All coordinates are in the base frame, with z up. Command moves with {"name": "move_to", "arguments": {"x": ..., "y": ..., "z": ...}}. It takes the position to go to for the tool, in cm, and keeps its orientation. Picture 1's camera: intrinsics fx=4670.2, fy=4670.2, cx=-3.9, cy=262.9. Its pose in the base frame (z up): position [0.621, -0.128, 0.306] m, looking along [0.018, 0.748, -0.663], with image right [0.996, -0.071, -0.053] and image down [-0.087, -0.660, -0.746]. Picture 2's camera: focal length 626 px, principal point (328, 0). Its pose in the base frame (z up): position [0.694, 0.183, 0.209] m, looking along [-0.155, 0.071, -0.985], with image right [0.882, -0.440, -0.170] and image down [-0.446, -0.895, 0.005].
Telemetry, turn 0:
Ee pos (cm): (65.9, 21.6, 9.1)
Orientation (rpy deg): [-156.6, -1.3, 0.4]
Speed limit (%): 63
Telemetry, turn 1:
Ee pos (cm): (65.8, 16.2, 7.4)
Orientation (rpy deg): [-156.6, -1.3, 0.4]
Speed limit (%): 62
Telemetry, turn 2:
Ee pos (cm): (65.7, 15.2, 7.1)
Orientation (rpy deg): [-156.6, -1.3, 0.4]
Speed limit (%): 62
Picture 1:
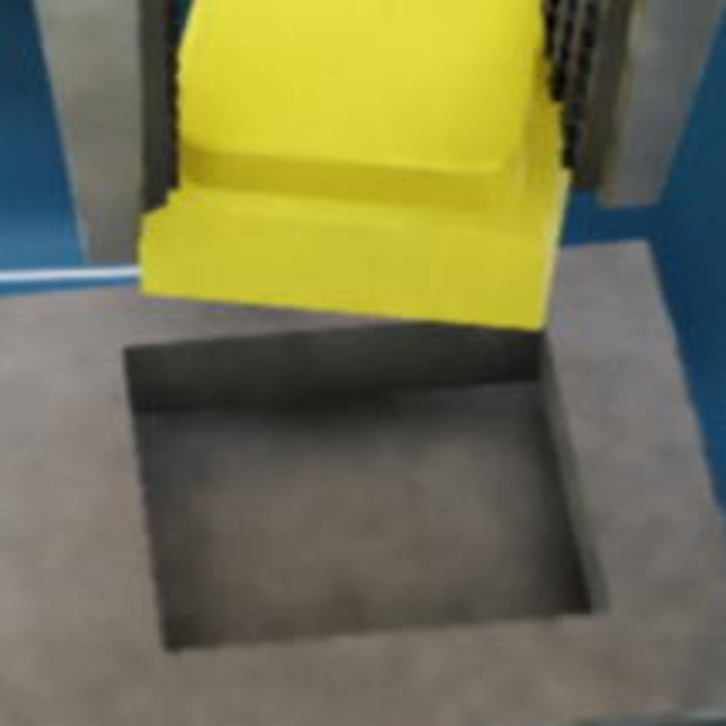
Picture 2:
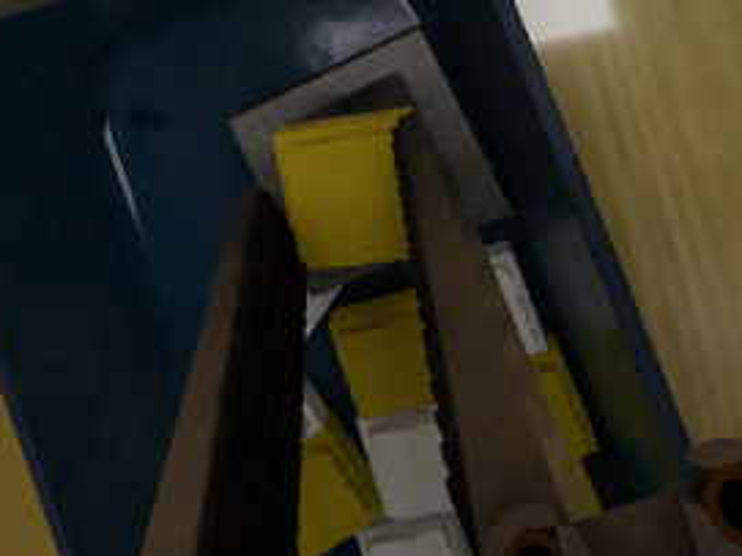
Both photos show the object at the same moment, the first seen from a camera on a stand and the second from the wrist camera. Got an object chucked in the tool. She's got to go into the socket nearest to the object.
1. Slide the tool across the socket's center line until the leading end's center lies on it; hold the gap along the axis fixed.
{"name": "move_to", "arguments": {"x": 65.6, "y": 15.1, "z": 7.1}}
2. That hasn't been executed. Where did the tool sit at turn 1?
(65.8, 16.2, 7.4)
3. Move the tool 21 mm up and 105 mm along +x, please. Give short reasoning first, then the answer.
Now at (65.7, 15.2, 7.1)
Move by (10.5, 0.0, 2.1)
x: 65.7 + 10.5 = 76.2
y: 15.2 + 0.0 = 15.2
z: 7.1 + 2.1 = 9.2
Answer: {"name": "move_to", "arguments": {"x": 76.2, "y": 15.2, "z": 9.2}}
